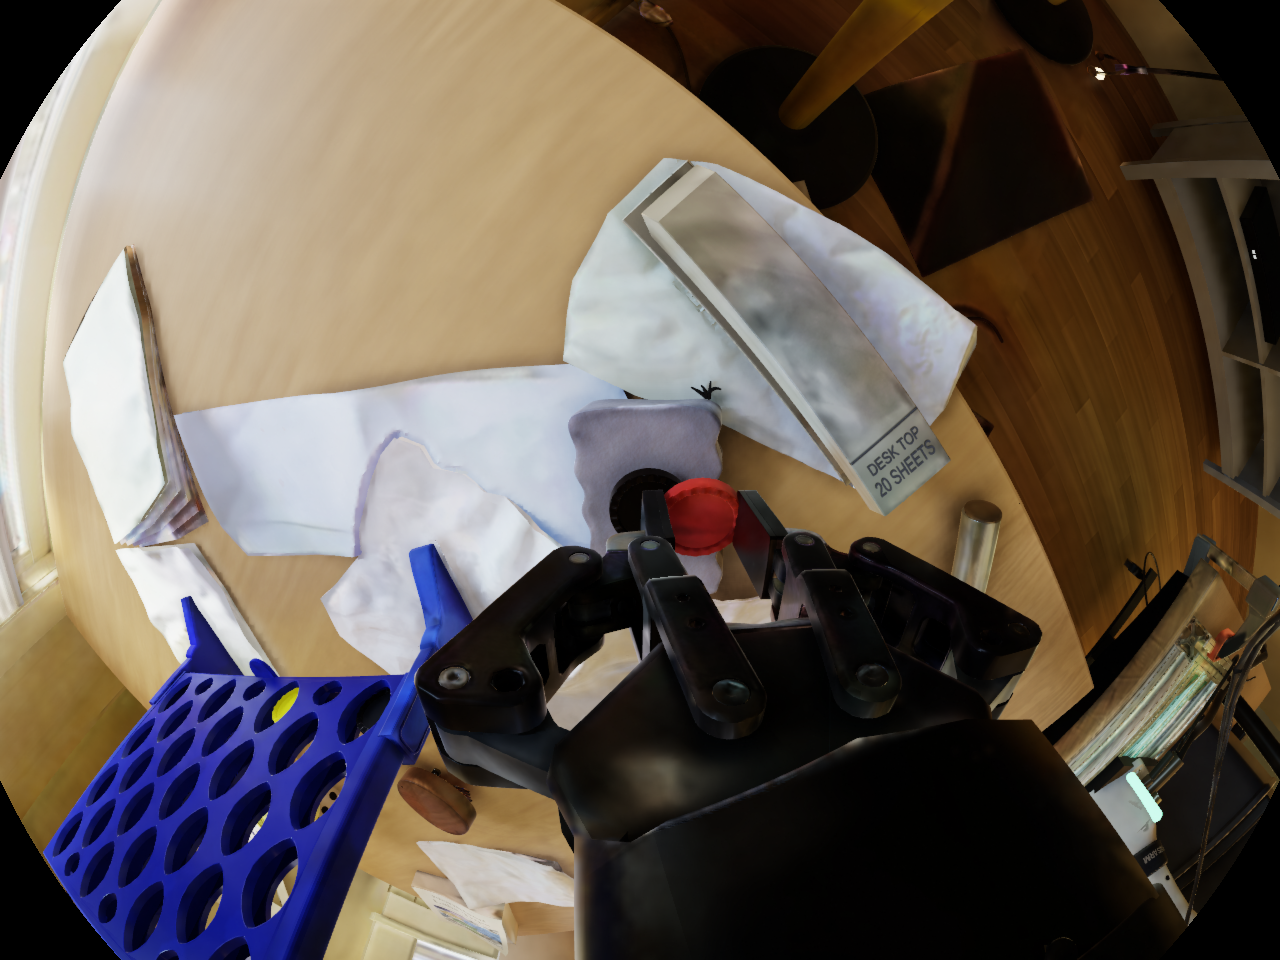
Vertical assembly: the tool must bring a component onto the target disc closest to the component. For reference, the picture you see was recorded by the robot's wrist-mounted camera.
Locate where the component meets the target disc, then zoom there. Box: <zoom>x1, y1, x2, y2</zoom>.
<zoom>510, 320, 850, 660</zoom>
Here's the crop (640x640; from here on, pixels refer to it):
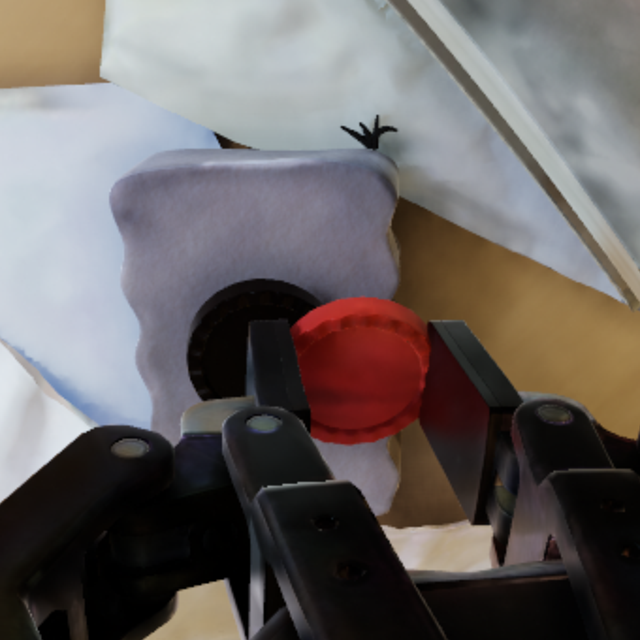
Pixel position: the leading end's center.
(356,363)
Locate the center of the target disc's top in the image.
(265,364)
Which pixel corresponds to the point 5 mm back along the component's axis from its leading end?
(360,379)
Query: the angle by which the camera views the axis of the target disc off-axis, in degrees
27
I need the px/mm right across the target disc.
5.1
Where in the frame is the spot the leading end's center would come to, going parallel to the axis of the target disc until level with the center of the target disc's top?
(354,351)
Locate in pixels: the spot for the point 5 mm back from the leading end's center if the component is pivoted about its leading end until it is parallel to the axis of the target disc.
(357,375)
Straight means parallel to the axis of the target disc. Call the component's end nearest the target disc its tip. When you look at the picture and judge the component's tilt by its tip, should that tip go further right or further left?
The tip should go further right.
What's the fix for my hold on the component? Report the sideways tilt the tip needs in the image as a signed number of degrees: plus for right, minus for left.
5°
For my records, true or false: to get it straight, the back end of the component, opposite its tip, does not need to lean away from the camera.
True
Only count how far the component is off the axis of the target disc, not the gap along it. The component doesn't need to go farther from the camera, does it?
Yes, it does.
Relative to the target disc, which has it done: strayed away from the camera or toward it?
toward
